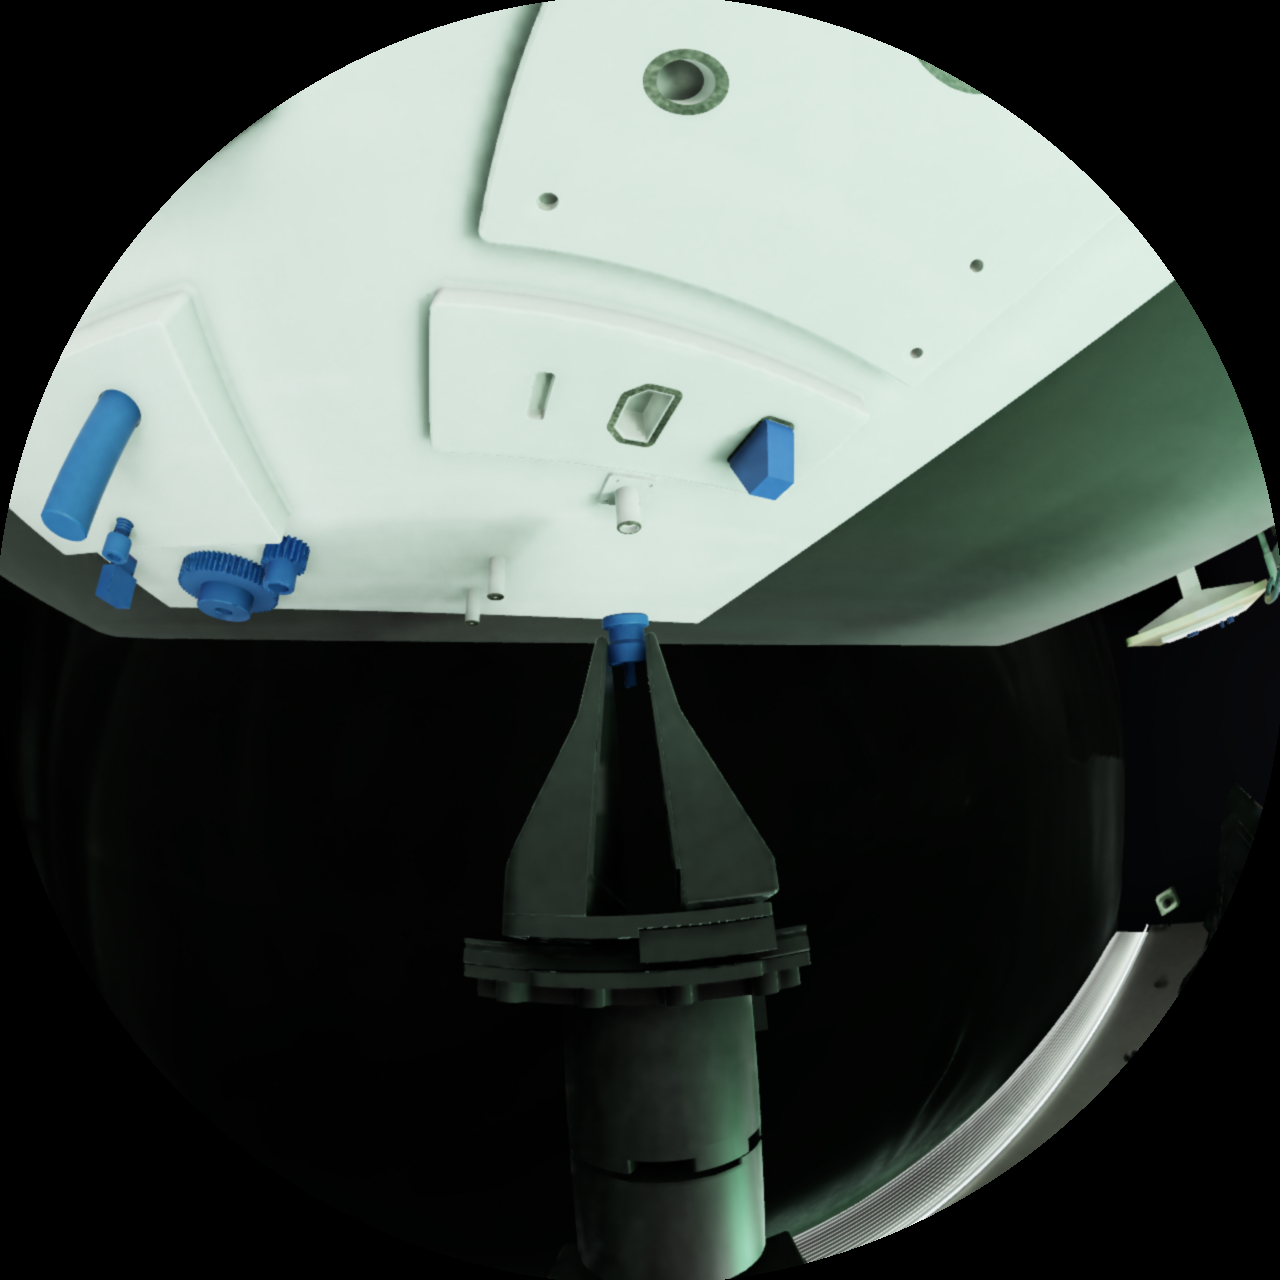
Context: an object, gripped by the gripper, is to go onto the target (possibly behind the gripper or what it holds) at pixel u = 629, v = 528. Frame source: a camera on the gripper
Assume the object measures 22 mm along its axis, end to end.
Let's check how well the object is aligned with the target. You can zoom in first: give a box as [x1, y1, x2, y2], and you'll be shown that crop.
[460, 440, 740, 720]
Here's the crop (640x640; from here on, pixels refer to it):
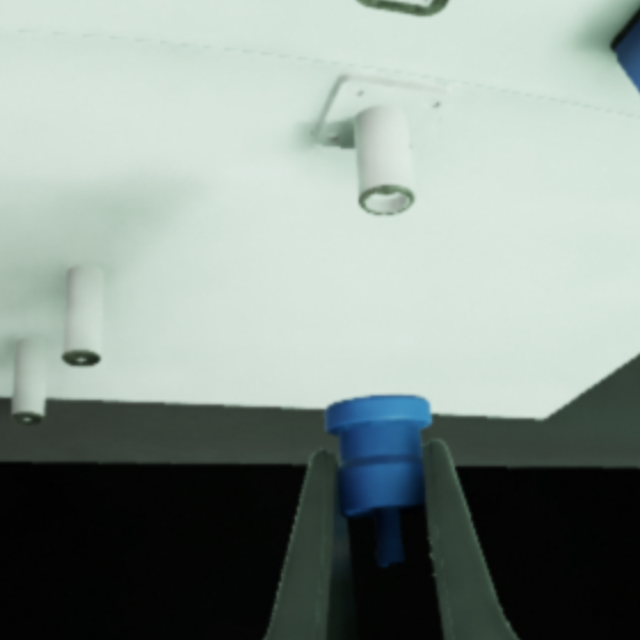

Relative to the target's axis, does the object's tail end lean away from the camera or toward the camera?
away

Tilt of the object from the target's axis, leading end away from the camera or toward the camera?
toward
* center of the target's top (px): (386, 202)
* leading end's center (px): (376, 404)
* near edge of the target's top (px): (386, 187)
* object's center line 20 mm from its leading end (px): (389, 549)
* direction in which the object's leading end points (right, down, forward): [-0.09, -0.99, 0.14]
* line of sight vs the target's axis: 60°
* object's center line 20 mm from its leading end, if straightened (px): (386, 547)
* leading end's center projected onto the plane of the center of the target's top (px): (363, 203)
